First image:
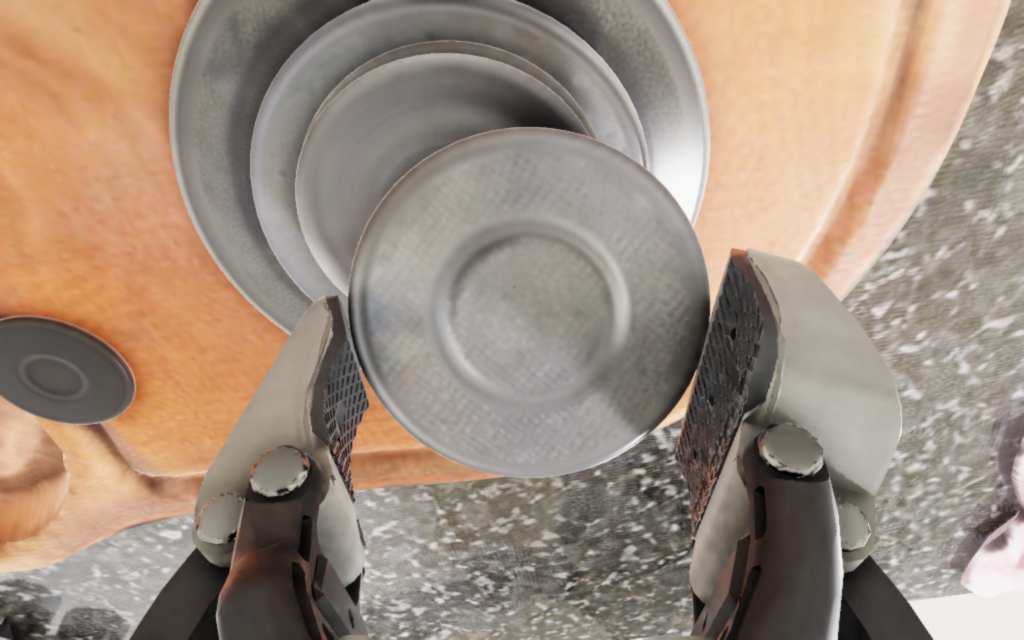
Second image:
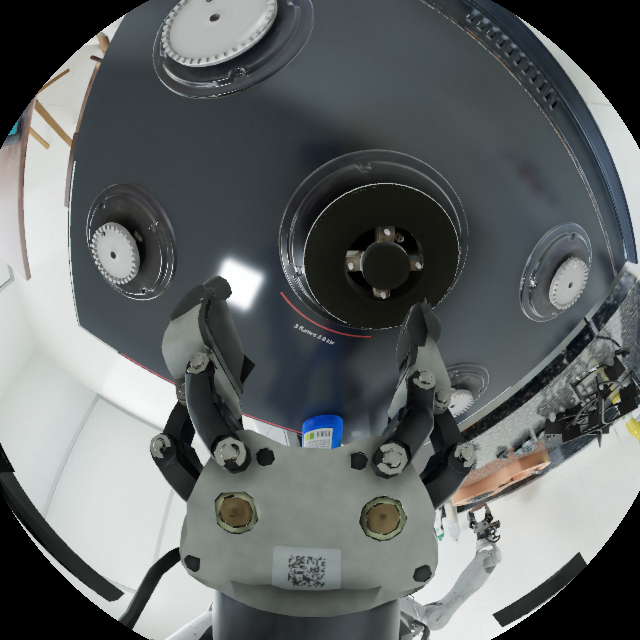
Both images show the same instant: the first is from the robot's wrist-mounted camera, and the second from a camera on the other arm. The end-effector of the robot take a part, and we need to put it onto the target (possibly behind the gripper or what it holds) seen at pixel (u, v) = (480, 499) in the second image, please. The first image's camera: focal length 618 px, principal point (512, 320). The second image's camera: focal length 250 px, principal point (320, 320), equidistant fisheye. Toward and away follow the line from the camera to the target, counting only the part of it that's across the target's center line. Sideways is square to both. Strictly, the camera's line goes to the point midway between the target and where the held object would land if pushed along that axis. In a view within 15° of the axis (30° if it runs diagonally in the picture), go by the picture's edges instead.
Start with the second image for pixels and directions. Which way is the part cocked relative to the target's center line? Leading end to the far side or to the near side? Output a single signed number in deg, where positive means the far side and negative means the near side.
-19.8
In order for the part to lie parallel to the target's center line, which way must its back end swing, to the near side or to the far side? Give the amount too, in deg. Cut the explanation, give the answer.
Near side, 19.8°
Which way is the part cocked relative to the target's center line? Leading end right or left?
Left
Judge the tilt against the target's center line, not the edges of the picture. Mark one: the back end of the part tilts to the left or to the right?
right
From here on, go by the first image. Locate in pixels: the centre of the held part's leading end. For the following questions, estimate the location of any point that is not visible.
(527, 314)
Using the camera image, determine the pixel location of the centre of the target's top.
(454, 220)
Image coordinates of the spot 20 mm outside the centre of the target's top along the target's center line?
(451, 264)
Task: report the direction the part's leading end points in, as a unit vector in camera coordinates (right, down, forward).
[0.03, -0.28, 0.96]
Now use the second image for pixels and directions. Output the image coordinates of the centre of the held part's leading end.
(477, 507)
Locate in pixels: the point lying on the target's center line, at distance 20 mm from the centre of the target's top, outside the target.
(481, 503)
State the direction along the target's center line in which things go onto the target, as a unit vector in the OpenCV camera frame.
[0.03, -0.60, 0.80]
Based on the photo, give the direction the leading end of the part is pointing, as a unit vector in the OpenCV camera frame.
[-0.30, -0.71, 0.64]
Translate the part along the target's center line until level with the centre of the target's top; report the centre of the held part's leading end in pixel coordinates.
(476, 501)
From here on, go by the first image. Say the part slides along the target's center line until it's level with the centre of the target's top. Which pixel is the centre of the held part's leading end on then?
(519, 239)
